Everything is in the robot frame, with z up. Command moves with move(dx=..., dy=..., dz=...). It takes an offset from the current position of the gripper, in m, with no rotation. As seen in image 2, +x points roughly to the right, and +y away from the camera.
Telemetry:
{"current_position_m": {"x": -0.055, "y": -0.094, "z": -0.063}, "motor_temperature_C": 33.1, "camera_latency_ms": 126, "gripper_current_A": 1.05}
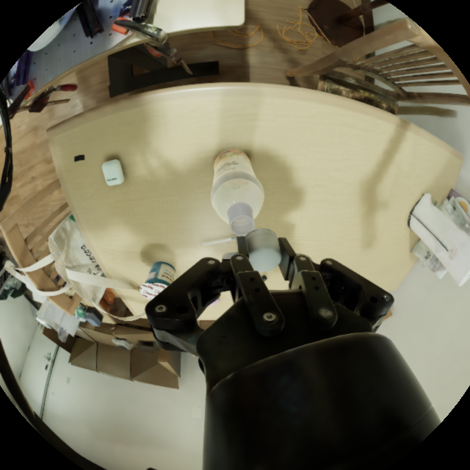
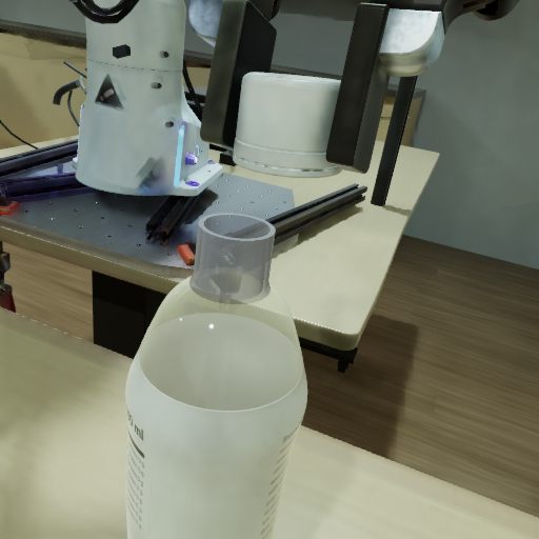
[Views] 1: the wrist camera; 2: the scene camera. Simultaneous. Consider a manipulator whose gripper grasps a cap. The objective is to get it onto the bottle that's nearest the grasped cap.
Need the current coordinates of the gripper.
{"x": -0.055, "y": -0.094, "z": -0.063}

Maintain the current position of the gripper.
move(dx=0.000, dy=0.000, dz=0.000)

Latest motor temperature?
33.1 C
